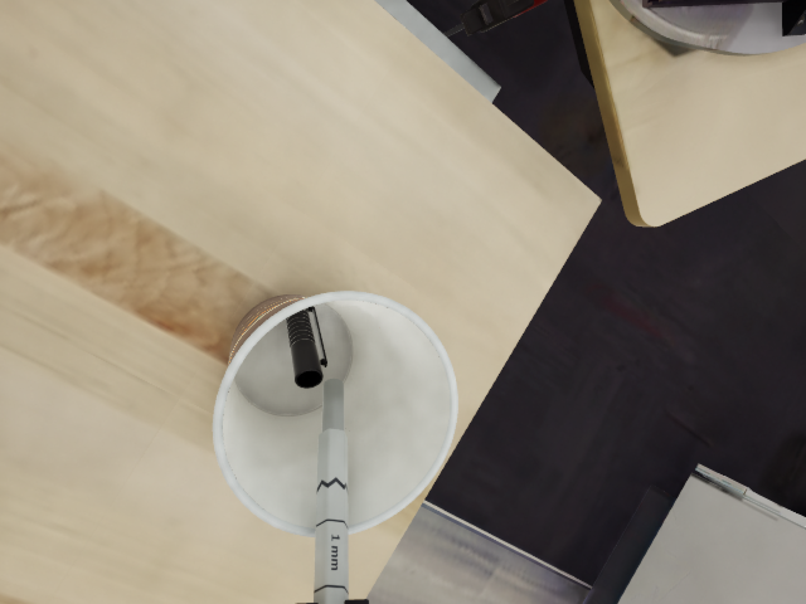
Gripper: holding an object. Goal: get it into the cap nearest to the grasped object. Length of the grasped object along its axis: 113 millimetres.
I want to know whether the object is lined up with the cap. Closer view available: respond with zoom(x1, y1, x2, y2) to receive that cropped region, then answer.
zoom(250, 320, 380, 450)
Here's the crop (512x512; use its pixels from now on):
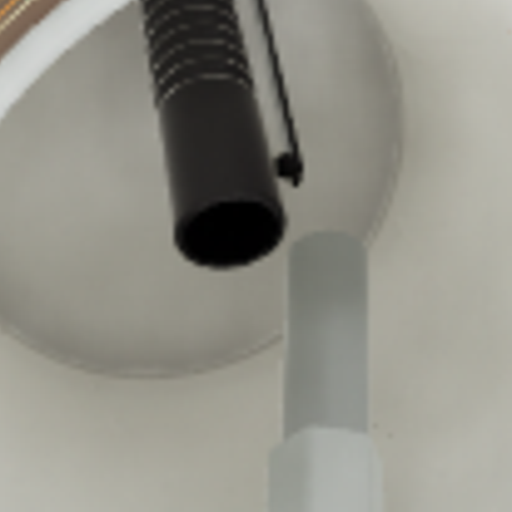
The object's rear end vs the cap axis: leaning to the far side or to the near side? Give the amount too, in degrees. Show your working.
If it were straight, the object would be seen about 49° from end-on
It's seen about 48° from end-on
Its rear end leans 49 - 48 = 1° to the near side, so its leading end points to the far side
Answer: near side, 1 degree
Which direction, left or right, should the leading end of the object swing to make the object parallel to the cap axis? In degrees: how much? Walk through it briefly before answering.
Leading end at x=327, y=258
30 mm back along its center line: x=325, y=486
If it were straight, that would be at x=379, y=482
The difference has a component of 54.4 px left
At about 10.27 px/mm, that's 54.4 / 10.27 = 5.3 mm
Its rear end leans asin(5.3 / 30) = 10° that way, so its leading end points right
Answer: left, 10 degrees
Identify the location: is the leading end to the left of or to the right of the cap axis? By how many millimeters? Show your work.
Leading end at x=327, y=258, cap at x=231, y=232
Gap along the axis ≈ 6.2 mm
Pushed straight in, it lands at x=318, y=216
Its miss has a component of 88.2 px right
Scale that way ≈ 9.25 px/mm
Offset = 88.2 / 9.25 = 9.5 mm
Answer: right, 9.5 mm
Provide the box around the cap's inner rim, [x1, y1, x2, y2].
[184, 199, 278, 264]
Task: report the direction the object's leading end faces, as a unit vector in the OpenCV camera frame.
[-0.08, -0.65, 0.76]
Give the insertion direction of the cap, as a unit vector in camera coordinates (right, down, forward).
[-0.26, -0.64, 0.72]
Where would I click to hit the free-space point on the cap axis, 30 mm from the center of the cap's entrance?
x=273, y=451
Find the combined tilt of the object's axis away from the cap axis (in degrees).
10 degrees
